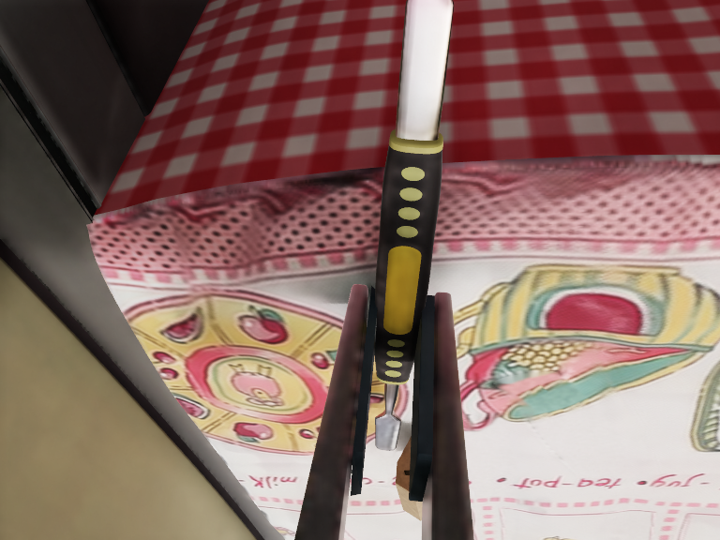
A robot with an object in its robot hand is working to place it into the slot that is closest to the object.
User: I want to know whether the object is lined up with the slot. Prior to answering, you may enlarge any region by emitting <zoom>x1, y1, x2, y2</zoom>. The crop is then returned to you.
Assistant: <zoom>320, 380, 460, 520</zoom>
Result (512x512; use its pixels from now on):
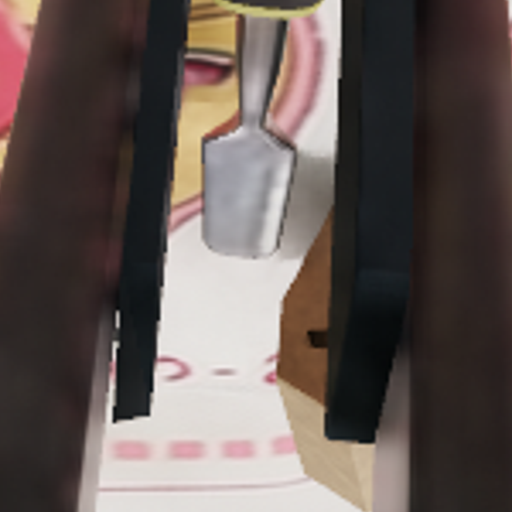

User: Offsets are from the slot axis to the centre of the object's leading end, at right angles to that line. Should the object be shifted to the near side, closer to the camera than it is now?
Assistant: Yes

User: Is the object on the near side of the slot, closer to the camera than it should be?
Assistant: No

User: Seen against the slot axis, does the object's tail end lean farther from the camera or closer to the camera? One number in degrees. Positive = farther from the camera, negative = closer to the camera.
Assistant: -3.3

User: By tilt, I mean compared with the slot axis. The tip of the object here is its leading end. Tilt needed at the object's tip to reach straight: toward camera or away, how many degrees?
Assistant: Toward, 3.3°

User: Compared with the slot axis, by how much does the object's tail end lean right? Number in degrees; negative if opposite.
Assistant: +10.4

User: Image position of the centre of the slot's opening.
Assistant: (347, 340)

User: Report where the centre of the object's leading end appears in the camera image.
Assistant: (239, 256)

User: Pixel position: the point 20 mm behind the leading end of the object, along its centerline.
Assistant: (249, 150)

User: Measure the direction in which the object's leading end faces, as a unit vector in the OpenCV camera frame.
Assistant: [-0.02, 0.68, 0.73]

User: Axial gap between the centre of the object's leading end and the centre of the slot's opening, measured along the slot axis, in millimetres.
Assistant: 12 mm

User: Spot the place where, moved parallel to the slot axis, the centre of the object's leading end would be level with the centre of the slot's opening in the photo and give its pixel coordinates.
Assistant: (256, 313)

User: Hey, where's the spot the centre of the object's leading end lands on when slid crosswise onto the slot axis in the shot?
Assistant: (333, 283)
